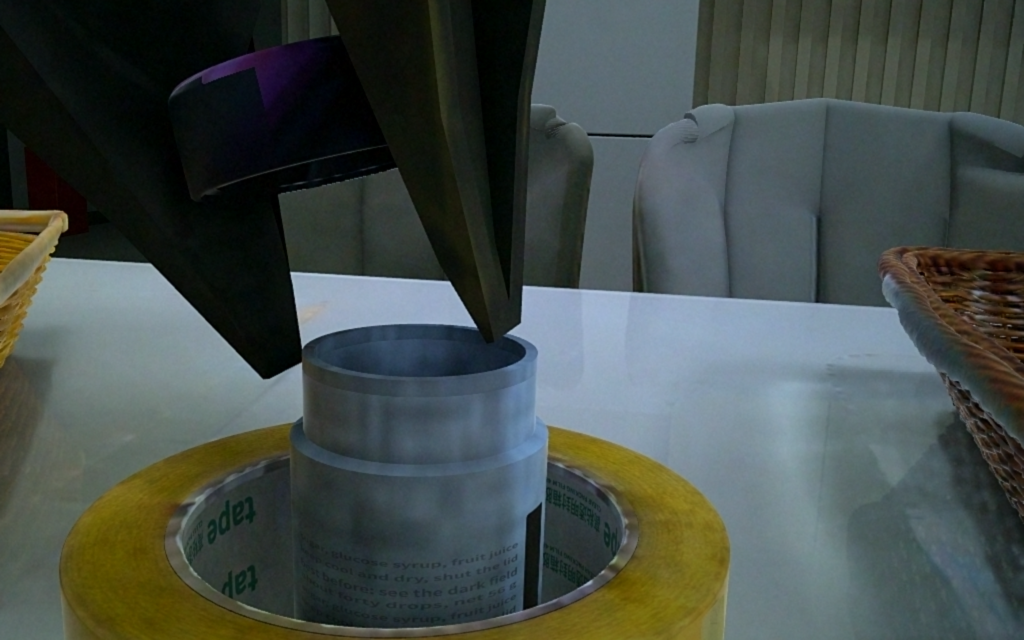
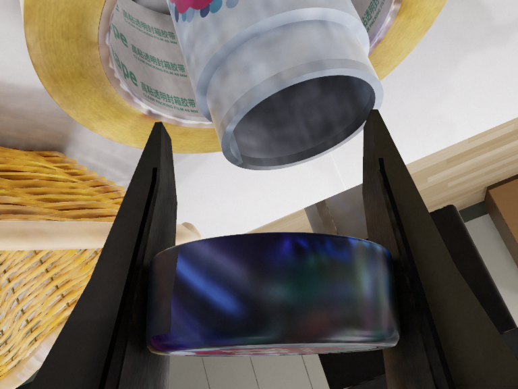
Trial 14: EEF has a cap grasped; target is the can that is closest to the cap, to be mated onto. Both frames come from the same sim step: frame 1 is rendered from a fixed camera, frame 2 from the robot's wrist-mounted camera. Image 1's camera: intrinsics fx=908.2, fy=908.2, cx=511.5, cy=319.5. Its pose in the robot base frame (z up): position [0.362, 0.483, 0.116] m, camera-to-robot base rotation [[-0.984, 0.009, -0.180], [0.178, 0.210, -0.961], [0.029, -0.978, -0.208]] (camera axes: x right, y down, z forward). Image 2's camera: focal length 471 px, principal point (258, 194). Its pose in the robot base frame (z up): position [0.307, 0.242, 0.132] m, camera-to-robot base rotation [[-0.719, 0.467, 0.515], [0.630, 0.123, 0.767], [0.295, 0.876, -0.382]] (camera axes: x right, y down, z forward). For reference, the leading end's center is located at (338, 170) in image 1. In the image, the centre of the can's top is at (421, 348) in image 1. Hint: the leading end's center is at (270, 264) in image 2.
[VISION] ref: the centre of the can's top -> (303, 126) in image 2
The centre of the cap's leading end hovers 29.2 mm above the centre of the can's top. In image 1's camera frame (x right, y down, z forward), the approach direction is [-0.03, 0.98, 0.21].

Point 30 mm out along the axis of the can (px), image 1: (423, 171)
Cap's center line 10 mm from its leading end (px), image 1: (323, 113)
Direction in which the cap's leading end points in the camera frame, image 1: [0.23, 0.97, 0.10]
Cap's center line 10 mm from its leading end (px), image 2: (271, 313)
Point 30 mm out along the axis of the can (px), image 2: (349, 243)
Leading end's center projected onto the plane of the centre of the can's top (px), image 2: (232, 147)
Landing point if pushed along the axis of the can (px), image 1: (339, 335)
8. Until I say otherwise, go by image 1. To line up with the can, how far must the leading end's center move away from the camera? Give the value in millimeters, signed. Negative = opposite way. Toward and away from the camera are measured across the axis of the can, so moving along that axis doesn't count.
-10.2
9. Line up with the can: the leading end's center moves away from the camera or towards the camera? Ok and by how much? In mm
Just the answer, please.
10.2 mm towards
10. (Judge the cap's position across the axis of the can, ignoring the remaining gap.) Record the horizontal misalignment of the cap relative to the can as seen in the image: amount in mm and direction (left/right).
14.1 mm left
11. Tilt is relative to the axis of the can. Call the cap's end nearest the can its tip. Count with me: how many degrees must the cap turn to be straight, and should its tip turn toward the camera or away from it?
8 degrees, away from the camera.
